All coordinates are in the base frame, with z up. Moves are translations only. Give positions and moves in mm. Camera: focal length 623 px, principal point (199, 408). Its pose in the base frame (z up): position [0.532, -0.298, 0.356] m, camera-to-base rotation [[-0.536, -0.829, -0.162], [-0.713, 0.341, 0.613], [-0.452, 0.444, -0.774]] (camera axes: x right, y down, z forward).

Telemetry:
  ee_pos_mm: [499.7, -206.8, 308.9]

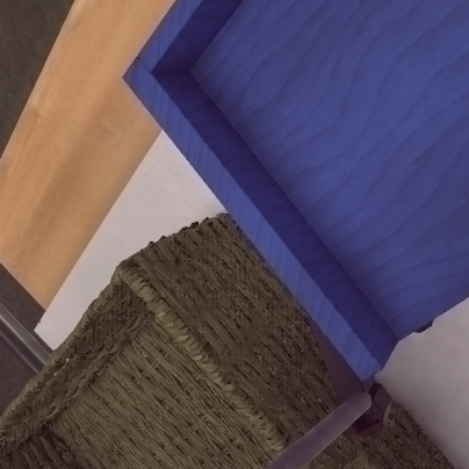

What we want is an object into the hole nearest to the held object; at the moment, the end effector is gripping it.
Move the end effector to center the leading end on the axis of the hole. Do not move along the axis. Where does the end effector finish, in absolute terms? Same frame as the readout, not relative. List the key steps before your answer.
Now at [499.7, -206.8, 308.9]
Move by [-6.5, 6.4, 0.0]
x: 499.7 - 6.5 = 493.2
y: -206.8 + 6.4 = -200.4
z: 308.9 + 0.0 = 308.9
Answer: [493.2, -200.4, 308.9]
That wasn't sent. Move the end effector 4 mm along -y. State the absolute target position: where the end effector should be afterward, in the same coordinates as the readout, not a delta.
[499.7, -210.8, 308.9]
